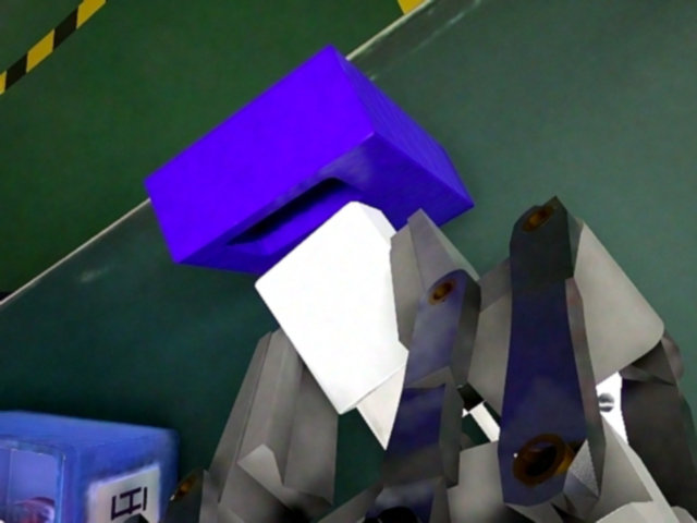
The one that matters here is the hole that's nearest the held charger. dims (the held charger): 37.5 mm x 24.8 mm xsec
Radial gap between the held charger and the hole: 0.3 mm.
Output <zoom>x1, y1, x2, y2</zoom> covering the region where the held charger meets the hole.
<zoom>140, 100, 480, 440</zoom>
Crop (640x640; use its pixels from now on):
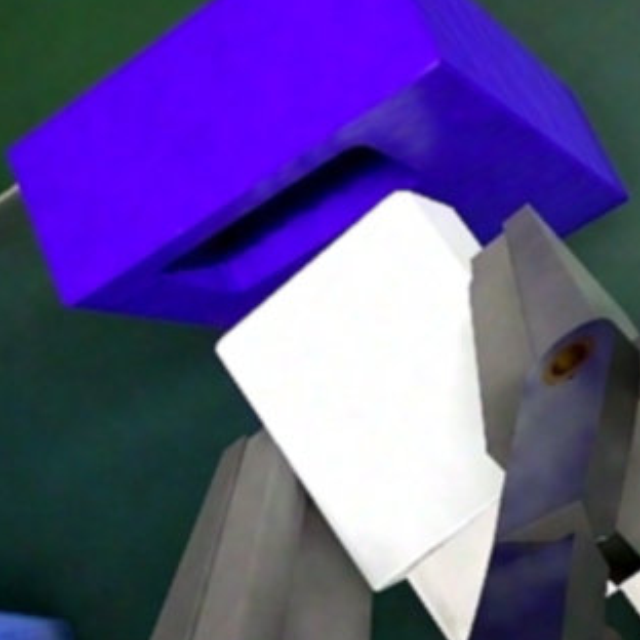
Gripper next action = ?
Tilt the held charger's back end 10.3° left, pivoting on its leading end. Move the held charger 0.0026 m left and 0.0023 m toward the camera. Then guide it straight in.
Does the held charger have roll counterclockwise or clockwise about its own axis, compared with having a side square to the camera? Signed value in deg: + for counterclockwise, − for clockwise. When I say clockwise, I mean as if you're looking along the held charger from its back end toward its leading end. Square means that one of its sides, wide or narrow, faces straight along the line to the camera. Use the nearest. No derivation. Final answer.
16.9
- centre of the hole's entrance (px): (293, 224)
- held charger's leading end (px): (334, 274)
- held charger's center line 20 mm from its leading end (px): (409, 381)
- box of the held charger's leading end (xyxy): [205, 184, 454, 350]
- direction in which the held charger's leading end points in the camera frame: [-0.56, -0.79, 0.25]
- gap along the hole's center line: 0.0092 m
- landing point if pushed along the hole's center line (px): (311, 222)
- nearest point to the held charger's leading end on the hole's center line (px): (316, 277)
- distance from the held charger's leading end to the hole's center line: 0.0035 m
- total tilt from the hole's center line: 10.3°
